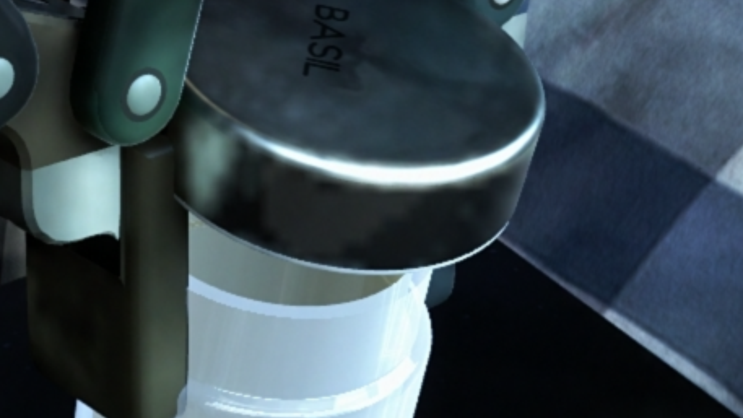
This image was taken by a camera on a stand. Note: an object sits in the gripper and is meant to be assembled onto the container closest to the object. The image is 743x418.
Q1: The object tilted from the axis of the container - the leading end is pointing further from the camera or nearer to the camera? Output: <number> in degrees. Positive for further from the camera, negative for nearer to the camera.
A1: 1

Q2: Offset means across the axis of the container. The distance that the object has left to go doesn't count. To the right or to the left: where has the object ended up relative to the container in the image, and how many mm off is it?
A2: To the right, 4.6 mm

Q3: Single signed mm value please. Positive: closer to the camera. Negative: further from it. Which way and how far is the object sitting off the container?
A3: 1.8

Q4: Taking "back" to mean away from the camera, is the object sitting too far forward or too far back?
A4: too far forward

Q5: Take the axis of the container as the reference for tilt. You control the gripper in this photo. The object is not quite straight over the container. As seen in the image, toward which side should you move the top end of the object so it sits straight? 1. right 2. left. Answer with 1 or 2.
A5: 2

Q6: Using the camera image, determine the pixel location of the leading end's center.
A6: (330, 154)

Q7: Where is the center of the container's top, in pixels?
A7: (279, 215)

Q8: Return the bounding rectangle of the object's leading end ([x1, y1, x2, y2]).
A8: [140, 49, 516, 276]

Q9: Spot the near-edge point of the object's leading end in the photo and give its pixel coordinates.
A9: (311, 269)

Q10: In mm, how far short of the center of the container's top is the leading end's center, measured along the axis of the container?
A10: 10.9 mm
